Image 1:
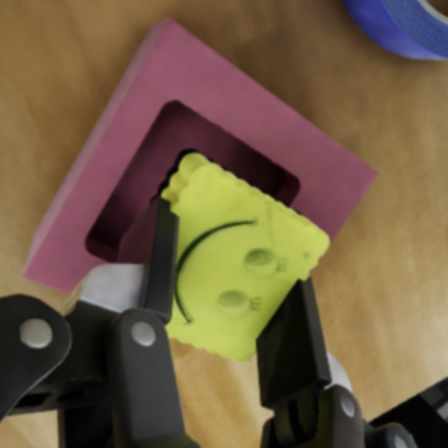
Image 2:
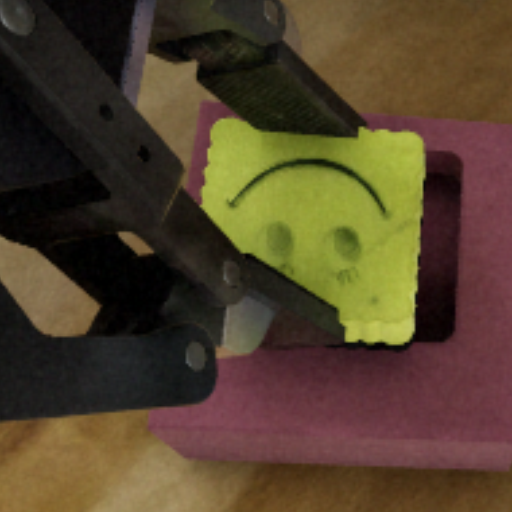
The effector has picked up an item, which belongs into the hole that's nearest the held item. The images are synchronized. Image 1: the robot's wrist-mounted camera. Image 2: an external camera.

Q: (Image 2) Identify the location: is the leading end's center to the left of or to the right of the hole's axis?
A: Left
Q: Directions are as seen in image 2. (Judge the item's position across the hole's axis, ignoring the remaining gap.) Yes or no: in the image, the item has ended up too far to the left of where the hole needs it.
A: Yes
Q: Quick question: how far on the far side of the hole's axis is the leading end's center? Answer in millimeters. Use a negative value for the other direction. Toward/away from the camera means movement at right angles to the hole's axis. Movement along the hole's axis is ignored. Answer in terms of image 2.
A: -4.8
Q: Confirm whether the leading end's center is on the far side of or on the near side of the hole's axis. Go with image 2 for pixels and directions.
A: Near side
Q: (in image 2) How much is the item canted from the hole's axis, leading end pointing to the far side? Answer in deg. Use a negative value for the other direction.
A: 0
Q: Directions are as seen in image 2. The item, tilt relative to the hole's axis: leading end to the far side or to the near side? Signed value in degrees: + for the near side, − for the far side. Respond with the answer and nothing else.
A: 0
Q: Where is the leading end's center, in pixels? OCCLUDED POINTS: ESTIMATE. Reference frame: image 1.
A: [208, 245]
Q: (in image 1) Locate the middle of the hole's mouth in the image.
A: [198, 213]
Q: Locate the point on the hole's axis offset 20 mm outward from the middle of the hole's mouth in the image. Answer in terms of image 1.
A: [214, 237]
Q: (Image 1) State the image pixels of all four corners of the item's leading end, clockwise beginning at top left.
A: [184, 142], [305, 214], [228, 329], [101, 279]
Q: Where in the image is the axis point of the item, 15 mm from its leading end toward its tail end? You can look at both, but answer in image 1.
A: [221, 265]
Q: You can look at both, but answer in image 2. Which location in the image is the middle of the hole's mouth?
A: [352, 237]
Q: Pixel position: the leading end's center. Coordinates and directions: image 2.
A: [320, 254]
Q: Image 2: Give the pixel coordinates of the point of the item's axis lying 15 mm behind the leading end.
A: [312, 229]
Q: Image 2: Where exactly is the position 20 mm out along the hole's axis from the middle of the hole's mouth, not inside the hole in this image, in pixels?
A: [345, 203]
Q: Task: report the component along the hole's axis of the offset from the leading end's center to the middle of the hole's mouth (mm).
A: 4.5
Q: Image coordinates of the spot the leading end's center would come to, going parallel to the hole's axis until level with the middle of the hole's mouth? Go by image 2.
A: [322, 261]
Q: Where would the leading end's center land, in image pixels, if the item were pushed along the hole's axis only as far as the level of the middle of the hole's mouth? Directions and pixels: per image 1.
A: [205, 240]
